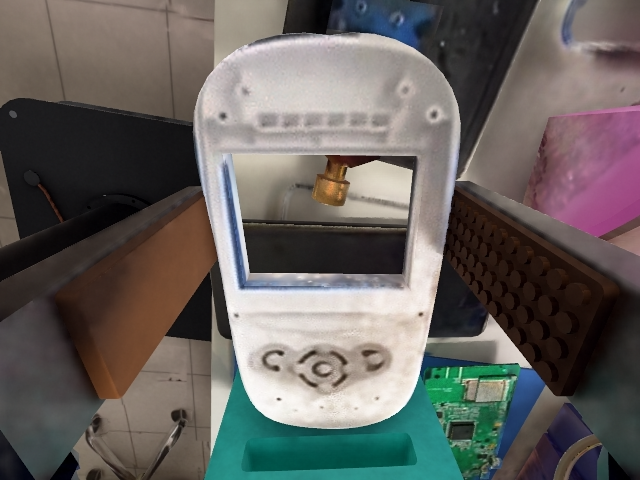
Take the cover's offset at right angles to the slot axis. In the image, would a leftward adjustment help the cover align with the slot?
Yes

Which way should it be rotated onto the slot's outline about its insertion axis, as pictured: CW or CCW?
CCW

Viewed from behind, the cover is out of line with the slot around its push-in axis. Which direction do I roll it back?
Counterclockwise

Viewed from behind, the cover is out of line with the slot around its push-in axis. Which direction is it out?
Clockwise

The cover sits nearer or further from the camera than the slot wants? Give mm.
Further, 6.7 mm.
